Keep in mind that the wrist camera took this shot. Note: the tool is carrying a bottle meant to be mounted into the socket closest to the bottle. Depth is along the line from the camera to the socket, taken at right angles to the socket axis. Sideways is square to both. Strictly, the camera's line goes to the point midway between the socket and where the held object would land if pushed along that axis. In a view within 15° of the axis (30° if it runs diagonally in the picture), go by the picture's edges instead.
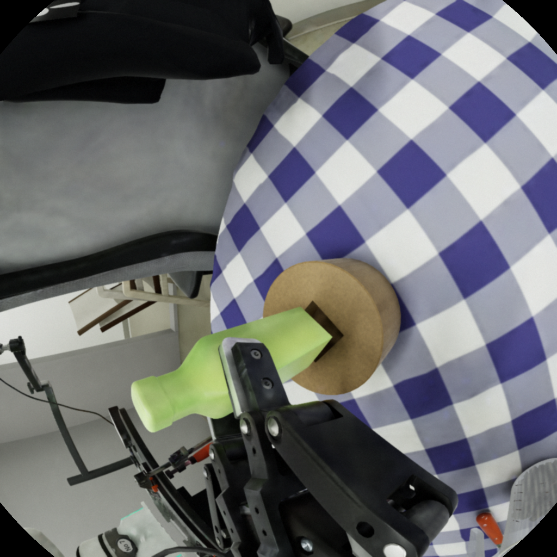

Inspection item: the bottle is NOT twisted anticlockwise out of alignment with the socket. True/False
False
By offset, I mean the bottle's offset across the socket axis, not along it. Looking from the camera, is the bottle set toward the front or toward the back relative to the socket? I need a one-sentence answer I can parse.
It is set toward the back.
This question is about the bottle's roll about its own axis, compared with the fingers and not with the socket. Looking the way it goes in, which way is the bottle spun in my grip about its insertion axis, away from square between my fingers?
Counterclockwise
